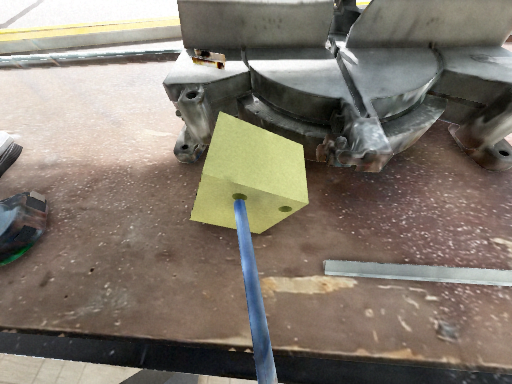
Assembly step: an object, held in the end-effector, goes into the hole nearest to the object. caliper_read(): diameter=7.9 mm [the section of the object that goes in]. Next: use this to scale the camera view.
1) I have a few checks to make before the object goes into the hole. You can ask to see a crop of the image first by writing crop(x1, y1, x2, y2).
crop(180, 140, 280, 240)
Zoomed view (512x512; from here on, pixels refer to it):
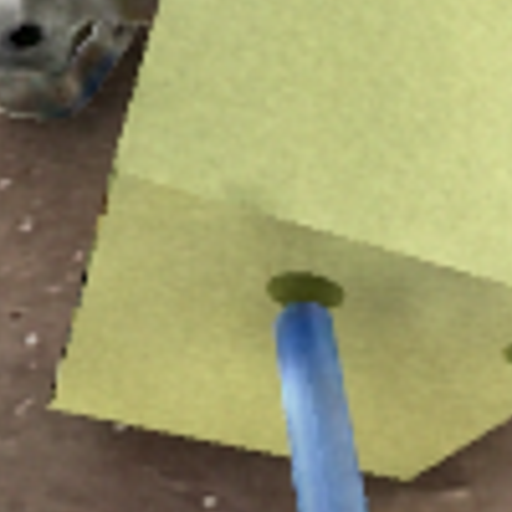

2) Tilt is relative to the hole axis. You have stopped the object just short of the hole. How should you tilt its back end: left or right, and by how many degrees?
Left, 14°

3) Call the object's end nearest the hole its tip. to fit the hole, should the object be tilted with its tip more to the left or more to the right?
right

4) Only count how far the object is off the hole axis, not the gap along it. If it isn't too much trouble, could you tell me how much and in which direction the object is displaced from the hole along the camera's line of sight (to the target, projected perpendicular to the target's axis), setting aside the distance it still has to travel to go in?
2.6 mm toward the camera

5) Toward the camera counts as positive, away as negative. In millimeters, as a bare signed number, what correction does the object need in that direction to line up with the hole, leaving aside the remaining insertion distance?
-2.6

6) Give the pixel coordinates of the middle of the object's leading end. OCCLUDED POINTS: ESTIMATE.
(301, 313)

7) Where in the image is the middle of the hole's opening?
(305, 292)

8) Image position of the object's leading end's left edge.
(271, 315)

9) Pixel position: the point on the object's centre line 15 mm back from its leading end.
(316, 411)

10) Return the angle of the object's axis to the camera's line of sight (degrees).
56

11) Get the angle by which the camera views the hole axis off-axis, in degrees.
61

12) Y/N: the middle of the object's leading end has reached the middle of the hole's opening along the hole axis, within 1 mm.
No

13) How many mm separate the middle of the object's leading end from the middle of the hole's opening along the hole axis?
4.7 mm

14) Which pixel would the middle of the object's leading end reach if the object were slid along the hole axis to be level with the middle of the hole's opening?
(305, 283)

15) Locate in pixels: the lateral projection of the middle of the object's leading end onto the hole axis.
(301, 322)
